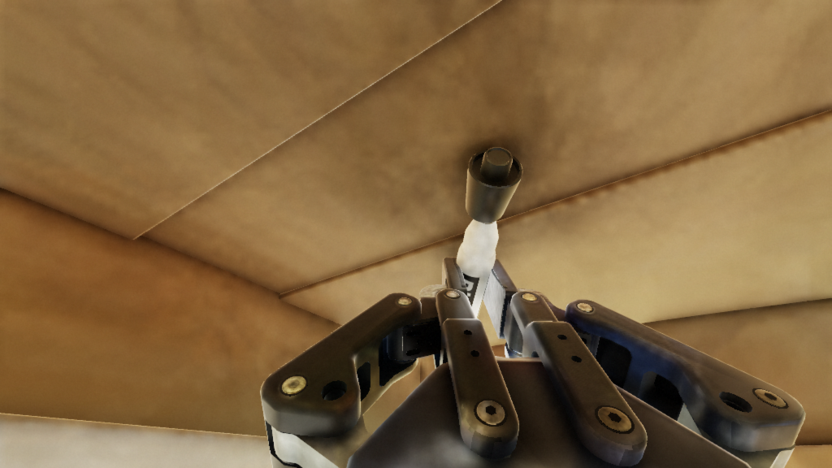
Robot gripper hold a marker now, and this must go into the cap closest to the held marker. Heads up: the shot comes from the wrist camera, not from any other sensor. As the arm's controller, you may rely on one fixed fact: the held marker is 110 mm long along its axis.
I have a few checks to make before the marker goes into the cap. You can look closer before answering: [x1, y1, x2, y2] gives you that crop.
[410, 180, 530, 300]
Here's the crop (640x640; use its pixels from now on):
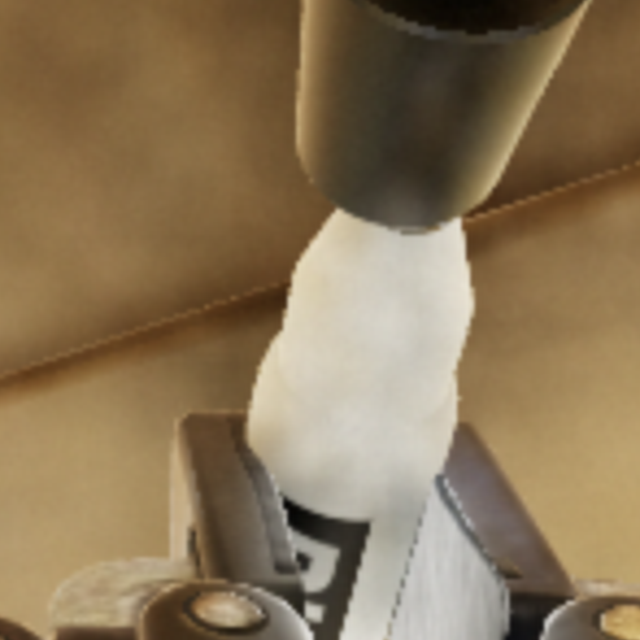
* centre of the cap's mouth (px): [397, 148]
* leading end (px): [405, 199]
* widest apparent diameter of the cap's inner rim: 197 px
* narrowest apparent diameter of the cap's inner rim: 148 px
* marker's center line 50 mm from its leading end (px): [308, 588]
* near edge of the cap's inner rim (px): [376, 222]
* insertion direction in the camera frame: [0.00, -0.57, -0.82]
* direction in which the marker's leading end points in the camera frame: [0.04, -0.71, -0.70]
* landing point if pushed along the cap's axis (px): [414, 170]
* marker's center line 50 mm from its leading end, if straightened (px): [317, 503]

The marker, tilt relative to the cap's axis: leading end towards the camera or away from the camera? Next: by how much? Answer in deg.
away, 11 deg

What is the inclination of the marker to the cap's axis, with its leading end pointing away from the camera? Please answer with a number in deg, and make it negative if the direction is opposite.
11

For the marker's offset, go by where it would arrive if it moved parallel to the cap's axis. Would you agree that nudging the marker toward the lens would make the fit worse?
Yes
